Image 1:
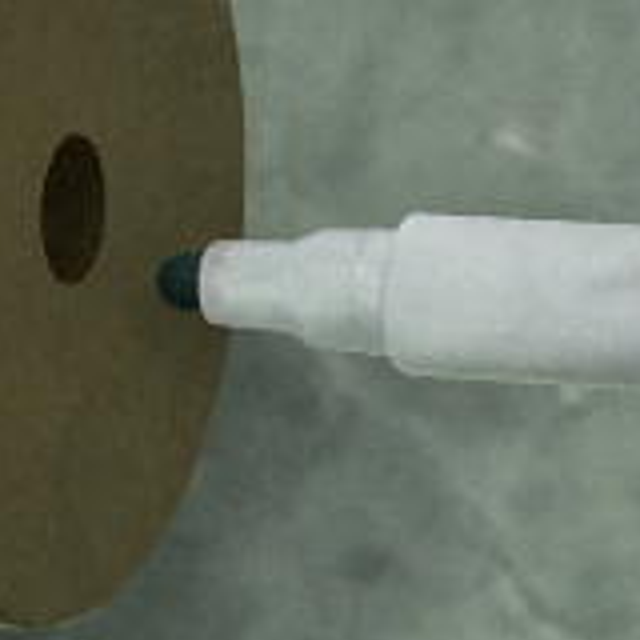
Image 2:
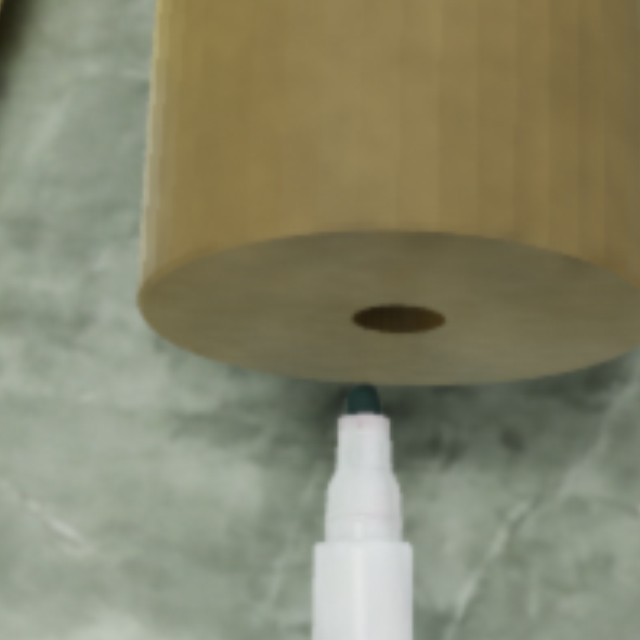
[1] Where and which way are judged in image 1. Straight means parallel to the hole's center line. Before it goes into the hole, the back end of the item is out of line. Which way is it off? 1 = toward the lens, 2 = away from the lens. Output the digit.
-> 2
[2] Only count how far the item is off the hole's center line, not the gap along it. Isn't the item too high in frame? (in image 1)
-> No
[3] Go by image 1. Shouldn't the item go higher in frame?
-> Yes
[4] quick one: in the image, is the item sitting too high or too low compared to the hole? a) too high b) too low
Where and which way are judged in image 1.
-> b
